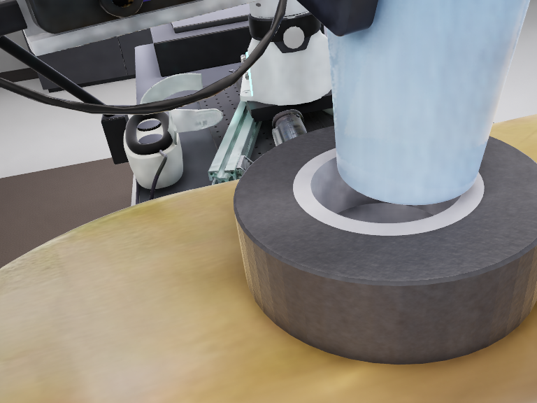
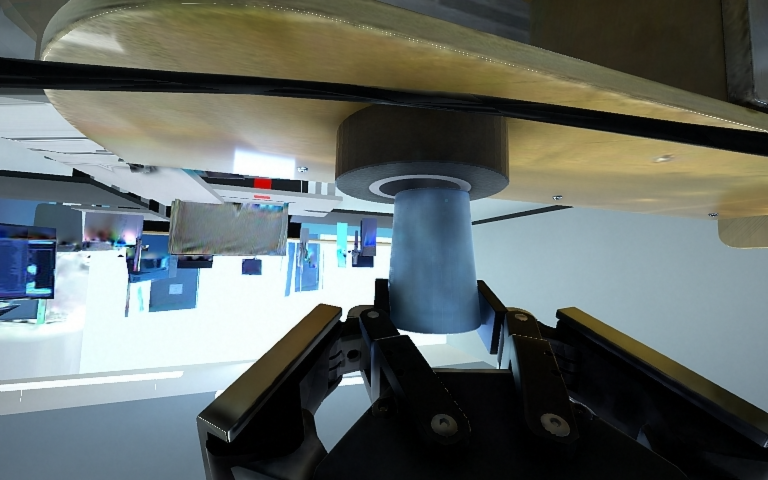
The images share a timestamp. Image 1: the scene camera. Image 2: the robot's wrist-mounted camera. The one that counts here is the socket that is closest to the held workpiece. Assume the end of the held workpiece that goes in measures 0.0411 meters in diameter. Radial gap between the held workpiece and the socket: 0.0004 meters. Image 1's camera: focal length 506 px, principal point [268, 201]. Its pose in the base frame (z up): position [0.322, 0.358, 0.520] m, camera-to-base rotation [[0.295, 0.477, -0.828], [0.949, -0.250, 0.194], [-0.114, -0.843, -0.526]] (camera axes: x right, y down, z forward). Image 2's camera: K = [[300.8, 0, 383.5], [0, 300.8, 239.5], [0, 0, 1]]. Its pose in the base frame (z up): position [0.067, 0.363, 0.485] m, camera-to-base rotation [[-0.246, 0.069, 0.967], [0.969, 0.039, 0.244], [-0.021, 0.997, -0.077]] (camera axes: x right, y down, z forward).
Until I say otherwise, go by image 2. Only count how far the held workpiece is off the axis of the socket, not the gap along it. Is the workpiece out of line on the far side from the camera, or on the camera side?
On the far side from the camera, 2.0 mm.
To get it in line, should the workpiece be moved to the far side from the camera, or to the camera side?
To the camera side, 2.0 mm.
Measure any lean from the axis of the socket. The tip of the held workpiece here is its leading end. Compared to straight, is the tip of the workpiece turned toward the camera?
Yes
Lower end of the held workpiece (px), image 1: [404, 168]
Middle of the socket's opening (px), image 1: [384, 180]
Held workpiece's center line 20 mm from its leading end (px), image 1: [411, 102]
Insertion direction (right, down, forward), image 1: [0.11, 0.84, 0.53]
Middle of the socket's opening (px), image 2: [419, 189]
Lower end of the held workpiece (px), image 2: [431, 193]
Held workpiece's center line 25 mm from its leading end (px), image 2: [431, 241]
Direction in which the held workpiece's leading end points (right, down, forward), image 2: [0.00, -1.00, 0.01]
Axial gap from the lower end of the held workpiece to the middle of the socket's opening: 1.9 mm
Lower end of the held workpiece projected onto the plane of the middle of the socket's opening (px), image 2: [431, 190]
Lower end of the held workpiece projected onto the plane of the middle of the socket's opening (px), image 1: [404, 174]
